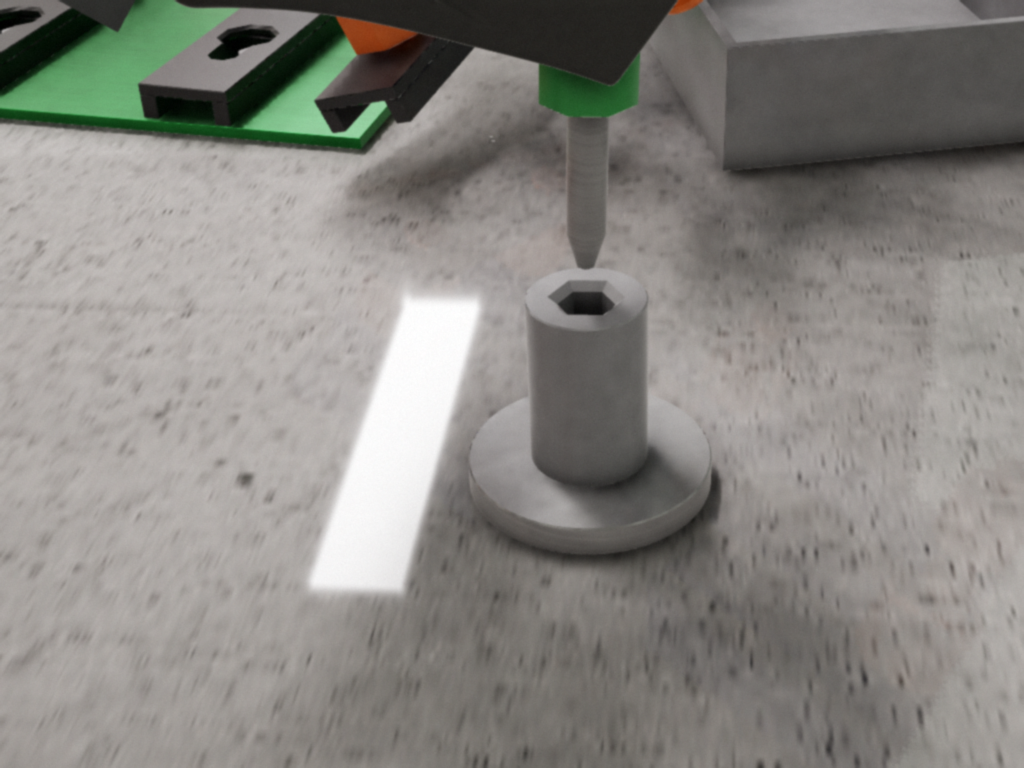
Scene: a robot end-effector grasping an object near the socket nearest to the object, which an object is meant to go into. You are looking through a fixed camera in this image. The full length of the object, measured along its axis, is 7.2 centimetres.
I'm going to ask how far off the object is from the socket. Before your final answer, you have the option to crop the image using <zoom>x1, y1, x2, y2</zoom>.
<zoom>440, 70, 740, 370</zoom>
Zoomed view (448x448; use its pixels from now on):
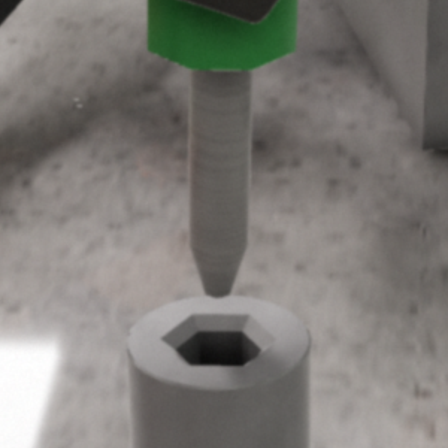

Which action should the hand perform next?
It's lined up and straight, so guide it straight in.
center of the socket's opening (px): [217, 339]
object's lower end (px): [217, 292]
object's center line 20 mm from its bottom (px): [220, 139]
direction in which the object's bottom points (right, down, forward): [0.01, 0.82, 0.58]
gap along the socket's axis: 0.0059 m
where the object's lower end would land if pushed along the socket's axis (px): [218, 336]
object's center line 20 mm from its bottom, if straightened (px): [214, 137]
